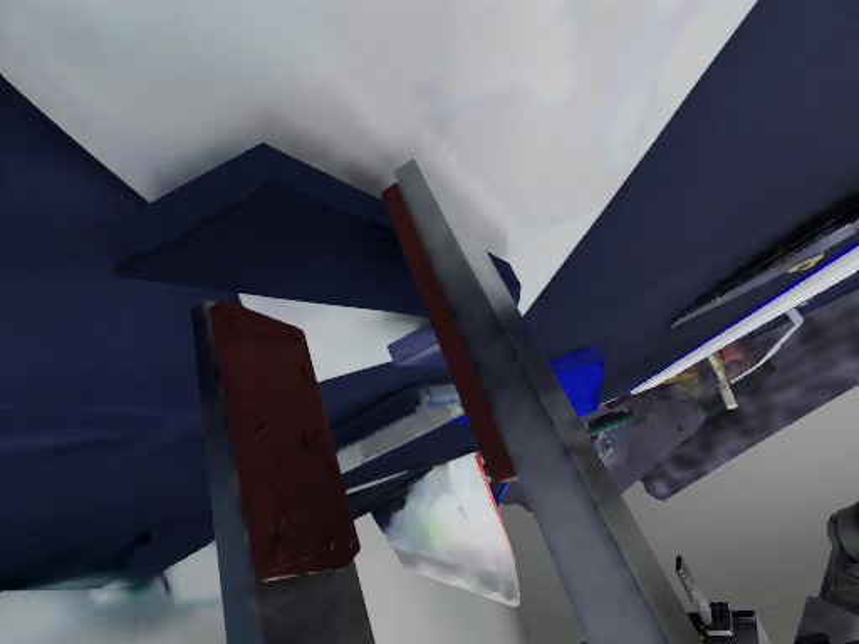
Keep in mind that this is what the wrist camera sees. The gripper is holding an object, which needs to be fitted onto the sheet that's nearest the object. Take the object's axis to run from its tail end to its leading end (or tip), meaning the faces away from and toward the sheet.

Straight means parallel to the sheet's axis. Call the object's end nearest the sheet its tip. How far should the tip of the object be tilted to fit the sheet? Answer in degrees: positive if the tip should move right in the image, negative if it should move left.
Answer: +3.3°
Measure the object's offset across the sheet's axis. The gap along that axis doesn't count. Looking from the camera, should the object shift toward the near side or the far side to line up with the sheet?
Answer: Near side
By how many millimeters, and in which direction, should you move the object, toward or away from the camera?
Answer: 8.0 mm toward the camera
